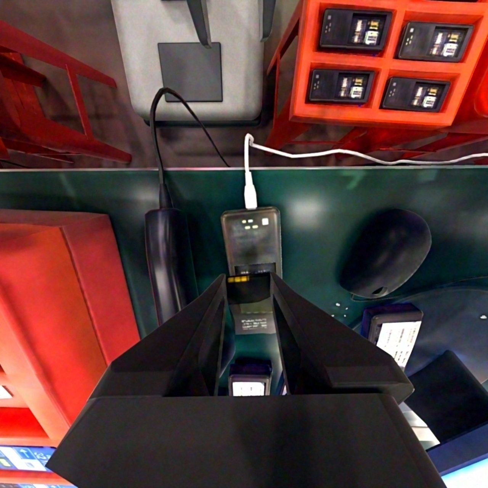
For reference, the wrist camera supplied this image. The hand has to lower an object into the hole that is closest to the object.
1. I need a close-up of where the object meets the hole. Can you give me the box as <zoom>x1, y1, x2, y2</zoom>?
<zoom>160, 210, 310, 360</zoom>
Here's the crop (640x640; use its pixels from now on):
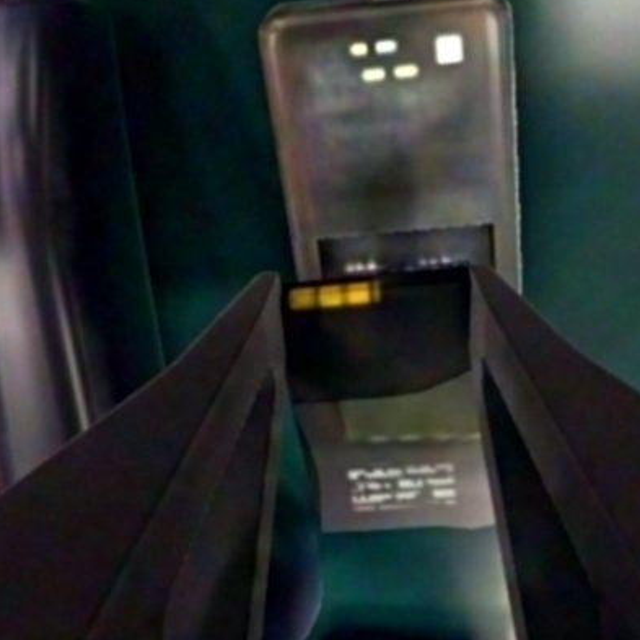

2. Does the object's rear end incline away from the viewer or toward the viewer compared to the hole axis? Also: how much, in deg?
6° away

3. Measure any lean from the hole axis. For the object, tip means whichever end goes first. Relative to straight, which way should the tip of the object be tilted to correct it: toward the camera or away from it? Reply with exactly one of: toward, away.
away

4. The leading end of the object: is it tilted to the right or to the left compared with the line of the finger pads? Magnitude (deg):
0°

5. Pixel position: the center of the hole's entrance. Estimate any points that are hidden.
[415, 343]

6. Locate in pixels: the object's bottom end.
[387, 388]

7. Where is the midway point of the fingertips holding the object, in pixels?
[375, 297]

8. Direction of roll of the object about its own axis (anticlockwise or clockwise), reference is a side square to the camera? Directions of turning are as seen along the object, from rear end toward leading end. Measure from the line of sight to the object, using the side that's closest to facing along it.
Anticlockwise

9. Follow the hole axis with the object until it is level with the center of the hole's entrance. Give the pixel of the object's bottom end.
[384, 311]

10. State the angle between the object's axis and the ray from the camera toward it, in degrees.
47

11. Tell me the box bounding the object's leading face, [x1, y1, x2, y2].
[269, 262, 487, 490]

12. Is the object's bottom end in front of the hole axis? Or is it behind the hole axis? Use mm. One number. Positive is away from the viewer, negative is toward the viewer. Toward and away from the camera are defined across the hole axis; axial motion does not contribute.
-8.8

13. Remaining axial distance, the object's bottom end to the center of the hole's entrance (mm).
23.9 mm
